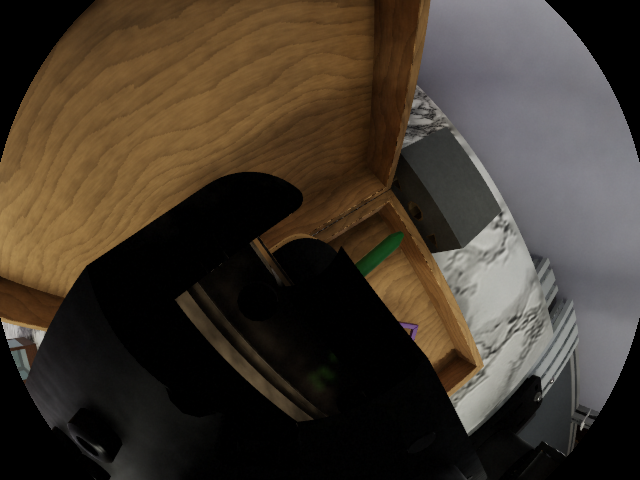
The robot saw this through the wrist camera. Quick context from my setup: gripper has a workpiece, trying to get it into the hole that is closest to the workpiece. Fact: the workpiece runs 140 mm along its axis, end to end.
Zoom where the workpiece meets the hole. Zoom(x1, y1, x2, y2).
zoom(340, 170, 440, 270)
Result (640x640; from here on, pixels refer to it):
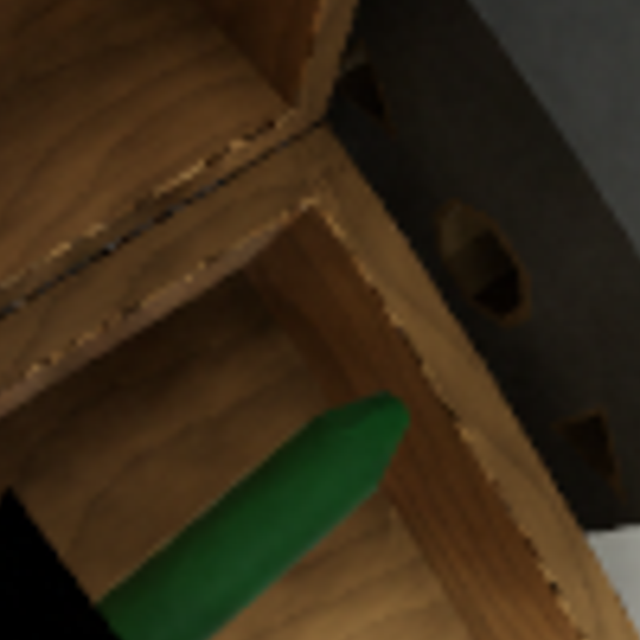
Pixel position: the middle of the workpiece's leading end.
(394, 406)
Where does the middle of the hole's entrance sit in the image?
(481, 264)
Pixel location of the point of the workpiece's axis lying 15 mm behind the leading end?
(286, 503)
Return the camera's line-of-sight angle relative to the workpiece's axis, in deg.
59
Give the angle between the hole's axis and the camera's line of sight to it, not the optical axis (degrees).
61
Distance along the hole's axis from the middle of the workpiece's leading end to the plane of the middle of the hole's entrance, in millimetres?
16 mm
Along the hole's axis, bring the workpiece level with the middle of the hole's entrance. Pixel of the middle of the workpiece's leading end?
(512, 322)
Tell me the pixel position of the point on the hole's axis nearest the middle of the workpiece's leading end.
(361, 346)
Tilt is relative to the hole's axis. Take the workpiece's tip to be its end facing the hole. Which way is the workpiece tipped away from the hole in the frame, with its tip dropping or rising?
rising
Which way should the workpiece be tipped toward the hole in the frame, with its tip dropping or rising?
dropping
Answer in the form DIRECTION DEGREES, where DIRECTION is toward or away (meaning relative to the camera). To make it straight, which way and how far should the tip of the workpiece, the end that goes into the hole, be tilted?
toward 8
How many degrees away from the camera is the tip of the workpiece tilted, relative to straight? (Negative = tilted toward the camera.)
8°
